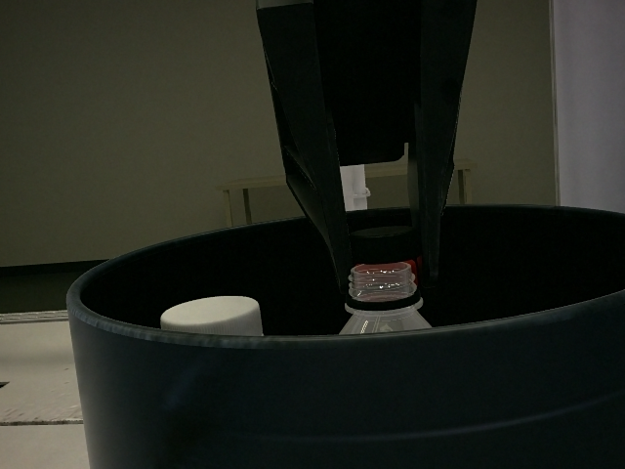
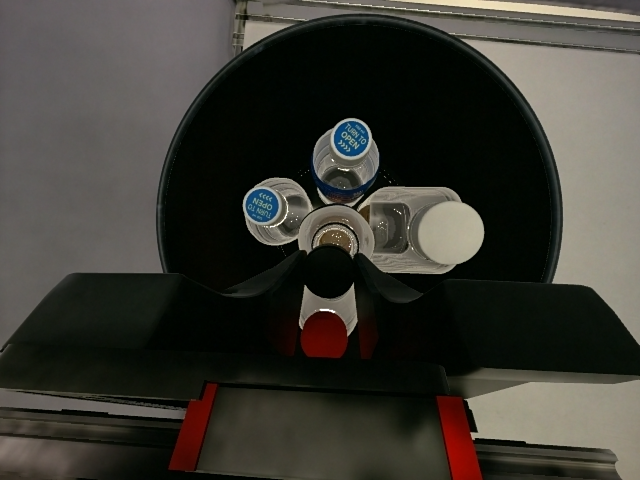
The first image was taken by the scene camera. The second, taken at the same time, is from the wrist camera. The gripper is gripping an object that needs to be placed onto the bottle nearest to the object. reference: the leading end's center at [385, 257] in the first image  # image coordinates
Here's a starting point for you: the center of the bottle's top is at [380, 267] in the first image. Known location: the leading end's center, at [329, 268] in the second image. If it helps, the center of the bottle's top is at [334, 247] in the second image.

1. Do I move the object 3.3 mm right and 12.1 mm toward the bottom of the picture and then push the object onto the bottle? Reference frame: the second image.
No. That move goes the wrong way. Move the object 3.3 mm right and 12.1 mm toward the top of the picture. Then guide it straight on.
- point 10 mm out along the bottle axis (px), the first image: [378, 243]
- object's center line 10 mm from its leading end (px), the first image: [383, 234]
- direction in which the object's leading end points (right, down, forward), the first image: [0.10, 0.99, 0.13]
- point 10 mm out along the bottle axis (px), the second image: [334, 249]
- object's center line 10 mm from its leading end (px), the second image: [328, 272]
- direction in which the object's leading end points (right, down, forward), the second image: [0.07, -0.09, 0.99]
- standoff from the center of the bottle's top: 1.5 mm
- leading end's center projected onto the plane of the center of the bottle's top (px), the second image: [329, 268]
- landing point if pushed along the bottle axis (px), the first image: [385, 260]
